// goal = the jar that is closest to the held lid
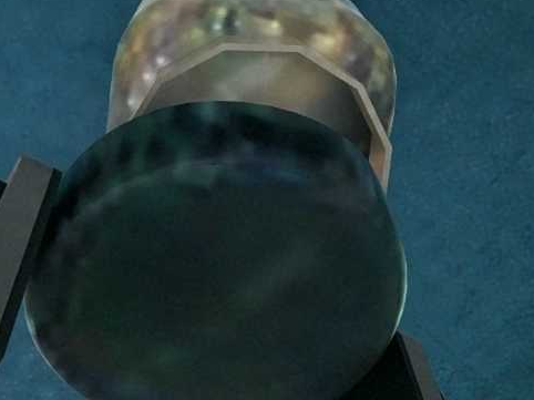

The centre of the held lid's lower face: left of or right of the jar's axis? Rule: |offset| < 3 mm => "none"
Left
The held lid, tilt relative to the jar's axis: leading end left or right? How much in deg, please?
Right, 2.2 degrees
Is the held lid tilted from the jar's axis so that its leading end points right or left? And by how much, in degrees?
Right, 2.2 degrees
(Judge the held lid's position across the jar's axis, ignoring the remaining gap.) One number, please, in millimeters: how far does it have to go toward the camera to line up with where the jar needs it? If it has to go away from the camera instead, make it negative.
+5 mm
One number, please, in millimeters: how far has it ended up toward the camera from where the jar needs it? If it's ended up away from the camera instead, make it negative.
-5 mm
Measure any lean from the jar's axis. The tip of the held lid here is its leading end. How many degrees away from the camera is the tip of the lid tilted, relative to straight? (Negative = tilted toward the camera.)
-14.1°
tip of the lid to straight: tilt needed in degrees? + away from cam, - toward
+14.1°
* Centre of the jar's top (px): (253, 178)
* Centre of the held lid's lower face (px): (218, 258)
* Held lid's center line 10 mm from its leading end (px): (219, 299)
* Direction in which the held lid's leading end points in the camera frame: [-0.02, -0.53, 0.85]
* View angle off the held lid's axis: 43.5 degrees
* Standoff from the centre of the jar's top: 2.4 cm
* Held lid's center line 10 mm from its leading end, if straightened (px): (220, 287)
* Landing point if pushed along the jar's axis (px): (214, 205)
